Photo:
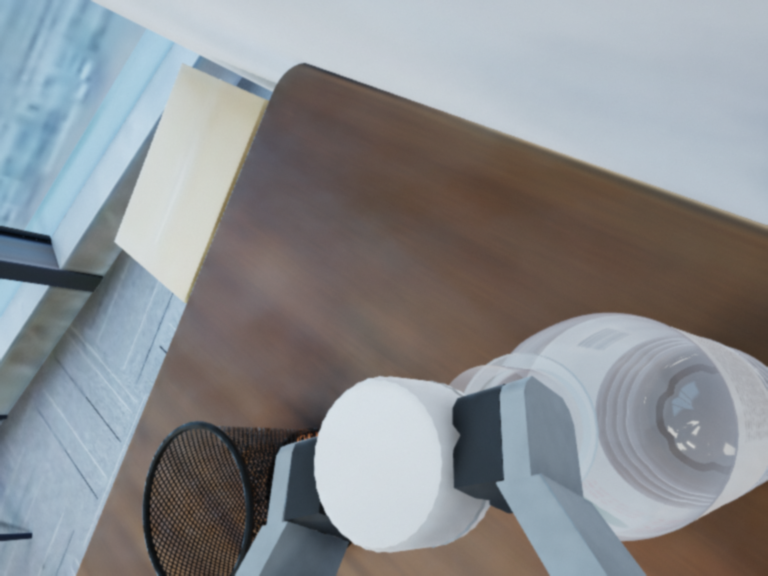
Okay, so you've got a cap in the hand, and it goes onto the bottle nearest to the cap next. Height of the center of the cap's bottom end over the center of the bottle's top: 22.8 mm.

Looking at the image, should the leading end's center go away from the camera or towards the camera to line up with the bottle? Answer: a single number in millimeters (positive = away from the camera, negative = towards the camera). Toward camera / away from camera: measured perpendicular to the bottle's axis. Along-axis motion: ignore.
-9.3
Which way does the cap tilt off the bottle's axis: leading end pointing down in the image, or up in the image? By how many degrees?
Down, 3°
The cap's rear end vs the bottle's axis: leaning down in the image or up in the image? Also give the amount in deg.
Up, 3°
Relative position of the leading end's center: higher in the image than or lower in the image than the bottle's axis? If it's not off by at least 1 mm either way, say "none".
Lower
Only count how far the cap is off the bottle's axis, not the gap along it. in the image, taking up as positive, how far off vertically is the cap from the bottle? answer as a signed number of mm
-5.2 mm
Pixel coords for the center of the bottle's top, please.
(520, 428)
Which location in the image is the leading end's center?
(429, 461)
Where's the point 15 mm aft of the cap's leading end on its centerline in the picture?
(383, 461)
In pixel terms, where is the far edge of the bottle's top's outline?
(456, 434)
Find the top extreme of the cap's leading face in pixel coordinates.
(424, 383)
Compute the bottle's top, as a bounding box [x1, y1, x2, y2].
[456, 353, 594, 505]
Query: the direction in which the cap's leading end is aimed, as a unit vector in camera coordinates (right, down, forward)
[0.61, 0.20, 0.77]
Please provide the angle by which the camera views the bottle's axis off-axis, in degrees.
26°
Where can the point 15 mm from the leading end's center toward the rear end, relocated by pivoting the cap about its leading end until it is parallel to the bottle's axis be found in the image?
(383, 466)
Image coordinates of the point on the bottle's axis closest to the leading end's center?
(467, 430)
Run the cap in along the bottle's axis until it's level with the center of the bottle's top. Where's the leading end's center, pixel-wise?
(486, 455)
